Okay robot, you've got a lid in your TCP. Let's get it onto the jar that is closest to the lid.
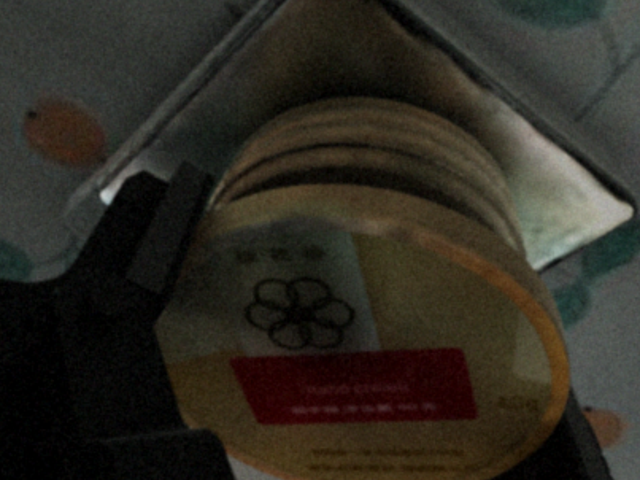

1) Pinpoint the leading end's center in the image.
(352, 341)
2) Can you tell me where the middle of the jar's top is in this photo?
(356, 294)
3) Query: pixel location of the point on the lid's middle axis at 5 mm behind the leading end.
(349, 366)
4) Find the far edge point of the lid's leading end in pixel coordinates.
(337, 457)
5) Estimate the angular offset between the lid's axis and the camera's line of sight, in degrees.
53 deg
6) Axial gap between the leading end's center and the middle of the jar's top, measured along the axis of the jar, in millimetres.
21 mm
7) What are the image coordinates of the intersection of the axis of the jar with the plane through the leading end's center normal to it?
(345, 382)
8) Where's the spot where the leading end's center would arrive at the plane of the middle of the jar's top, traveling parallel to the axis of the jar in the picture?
(363, 254)
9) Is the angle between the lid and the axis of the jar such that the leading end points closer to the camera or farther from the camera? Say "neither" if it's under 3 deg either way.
neither
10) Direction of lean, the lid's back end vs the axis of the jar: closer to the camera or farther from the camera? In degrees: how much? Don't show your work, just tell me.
closer, 1 deg
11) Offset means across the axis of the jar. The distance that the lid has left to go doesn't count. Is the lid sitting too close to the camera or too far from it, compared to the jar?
Too close
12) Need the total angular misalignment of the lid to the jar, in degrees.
1 deg
